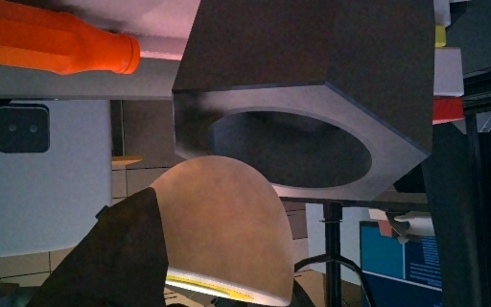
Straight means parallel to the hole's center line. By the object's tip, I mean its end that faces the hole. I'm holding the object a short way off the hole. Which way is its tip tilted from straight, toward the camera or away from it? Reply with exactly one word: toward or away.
toward
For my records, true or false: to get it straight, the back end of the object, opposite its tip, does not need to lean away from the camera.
True
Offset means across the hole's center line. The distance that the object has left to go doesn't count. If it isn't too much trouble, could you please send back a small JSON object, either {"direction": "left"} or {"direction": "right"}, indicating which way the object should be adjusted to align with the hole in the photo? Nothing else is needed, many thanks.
{"direction": "right"}
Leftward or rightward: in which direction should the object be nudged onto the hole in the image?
Rightward
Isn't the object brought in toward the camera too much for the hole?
No
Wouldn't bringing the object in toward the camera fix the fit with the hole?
Yes
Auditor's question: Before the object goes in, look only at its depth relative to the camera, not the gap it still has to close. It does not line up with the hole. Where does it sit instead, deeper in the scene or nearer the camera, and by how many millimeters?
Deeper in the scene, 1.4 mm
